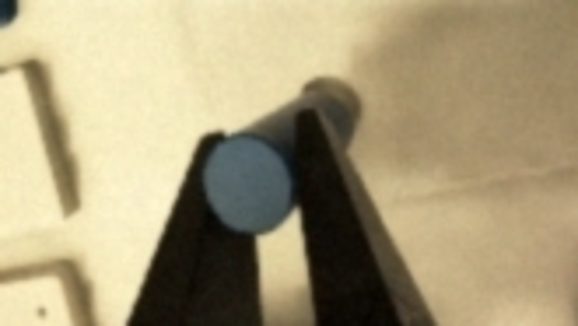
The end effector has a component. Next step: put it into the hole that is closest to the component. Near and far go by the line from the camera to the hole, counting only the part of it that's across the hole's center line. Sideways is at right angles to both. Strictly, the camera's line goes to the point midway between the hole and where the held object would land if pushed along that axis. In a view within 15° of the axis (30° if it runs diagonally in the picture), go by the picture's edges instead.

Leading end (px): (319, 126)
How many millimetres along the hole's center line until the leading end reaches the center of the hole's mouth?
Can't tell exactly from this far: about 7 to 27 mm. A closer look would settle it.
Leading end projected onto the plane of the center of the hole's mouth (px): (335, 97)
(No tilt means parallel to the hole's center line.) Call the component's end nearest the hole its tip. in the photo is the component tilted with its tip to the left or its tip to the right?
right
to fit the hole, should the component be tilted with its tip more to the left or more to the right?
left
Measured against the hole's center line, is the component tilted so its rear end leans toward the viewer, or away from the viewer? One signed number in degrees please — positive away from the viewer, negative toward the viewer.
-5.3
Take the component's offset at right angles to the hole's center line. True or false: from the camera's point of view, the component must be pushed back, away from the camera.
True
